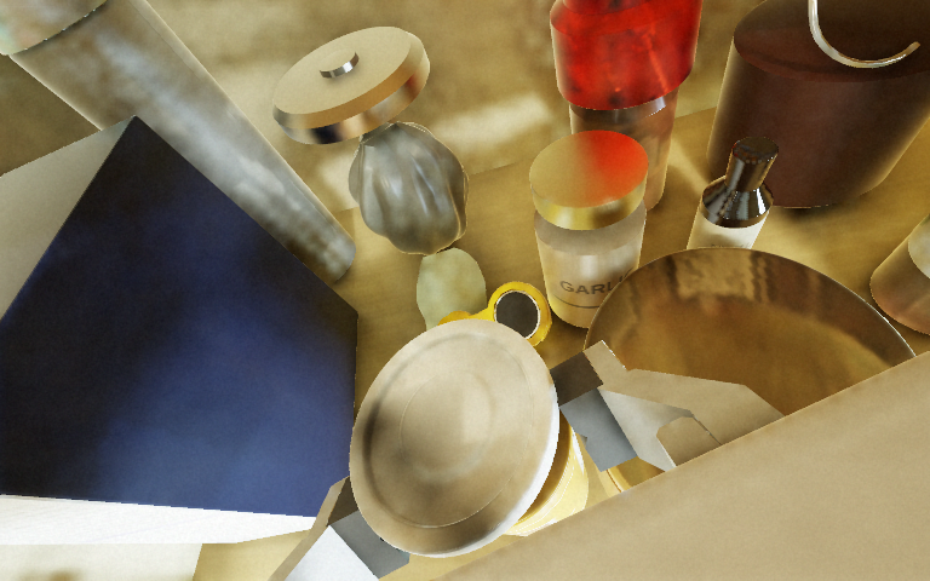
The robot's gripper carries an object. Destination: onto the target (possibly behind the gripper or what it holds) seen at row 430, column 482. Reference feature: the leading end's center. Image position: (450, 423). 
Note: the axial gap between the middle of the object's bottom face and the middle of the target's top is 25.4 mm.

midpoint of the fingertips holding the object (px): (477, 433)
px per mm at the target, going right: 3.5
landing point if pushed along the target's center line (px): (480, 446)
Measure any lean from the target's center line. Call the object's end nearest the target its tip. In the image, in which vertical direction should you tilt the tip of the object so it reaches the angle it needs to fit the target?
Up
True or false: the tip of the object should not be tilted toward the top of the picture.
False
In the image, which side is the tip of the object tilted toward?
Right
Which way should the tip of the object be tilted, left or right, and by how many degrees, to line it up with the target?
Left, 11.1 degrees
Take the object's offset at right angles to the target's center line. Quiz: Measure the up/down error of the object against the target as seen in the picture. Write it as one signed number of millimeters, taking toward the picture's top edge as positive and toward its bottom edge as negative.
-4.2 mm
